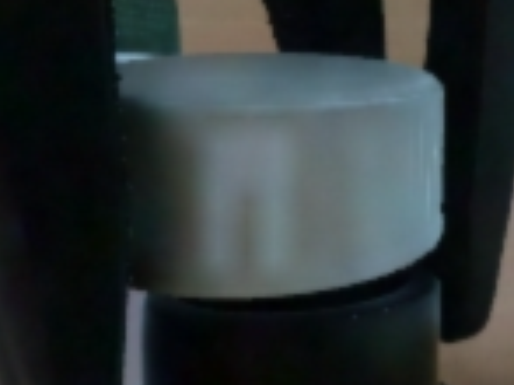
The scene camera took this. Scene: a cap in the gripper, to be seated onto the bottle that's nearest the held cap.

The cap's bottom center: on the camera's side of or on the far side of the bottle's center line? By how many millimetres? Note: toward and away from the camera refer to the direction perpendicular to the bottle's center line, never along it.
1 mm to the far side
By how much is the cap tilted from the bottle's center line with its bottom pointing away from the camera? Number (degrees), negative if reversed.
8
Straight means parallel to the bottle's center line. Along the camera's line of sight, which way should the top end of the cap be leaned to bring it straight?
Away from the camera
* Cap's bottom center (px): [266, 228]
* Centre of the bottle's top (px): [296, 280]
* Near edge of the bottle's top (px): [299, 321]
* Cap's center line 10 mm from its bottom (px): [266, 116]
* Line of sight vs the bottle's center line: 76°
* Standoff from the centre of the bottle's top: 4 mm
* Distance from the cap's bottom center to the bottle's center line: 3 mm
